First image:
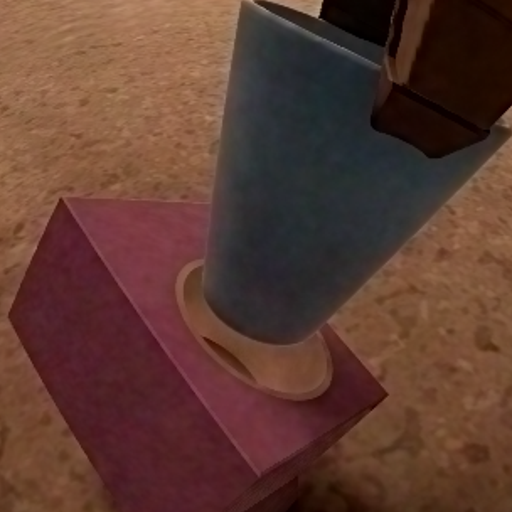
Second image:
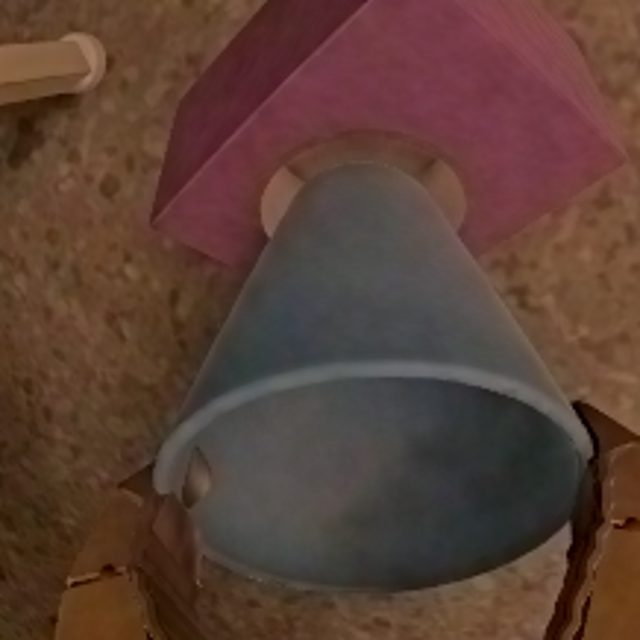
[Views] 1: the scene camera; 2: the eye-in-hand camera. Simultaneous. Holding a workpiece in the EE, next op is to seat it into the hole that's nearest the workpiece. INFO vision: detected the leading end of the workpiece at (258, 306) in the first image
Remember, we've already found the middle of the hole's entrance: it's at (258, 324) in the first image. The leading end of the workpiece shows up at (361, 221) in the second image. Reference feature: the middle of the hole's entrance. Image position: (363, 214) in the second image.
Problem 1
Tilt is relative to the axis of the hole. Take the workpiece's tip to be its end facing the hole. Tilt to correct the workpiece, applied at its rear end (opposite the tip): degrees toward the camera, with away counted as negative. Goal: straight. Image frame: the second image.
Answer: -12°

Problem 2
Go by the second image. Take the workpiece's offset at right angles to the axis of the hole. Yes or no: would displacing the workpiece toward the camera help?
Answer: No

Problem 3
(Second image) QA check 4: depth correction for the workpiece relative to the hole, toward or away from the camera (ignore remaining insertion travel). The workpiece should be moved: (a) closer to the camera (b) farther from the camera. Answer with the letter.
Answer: b
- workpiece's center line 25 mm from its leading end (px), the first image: (286, 247)
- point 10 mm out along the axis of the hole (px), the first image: (274, 305)
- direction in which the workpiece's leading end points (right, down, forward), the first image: [-0.40, 0.76, 0.51]
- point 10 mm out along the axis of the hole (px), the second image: (364, 240)
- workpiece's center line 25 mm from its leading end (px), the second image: (363, 278)
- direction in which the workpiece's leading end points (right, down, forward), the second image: [-0.05, -0.67, 0.74]
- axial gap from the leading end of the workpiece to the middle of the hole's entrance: 0.007 m
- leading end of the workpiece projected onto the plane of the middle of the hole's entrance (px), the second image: (360, 204)
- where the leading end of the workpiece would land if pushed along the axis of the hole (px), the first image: (247, 319)
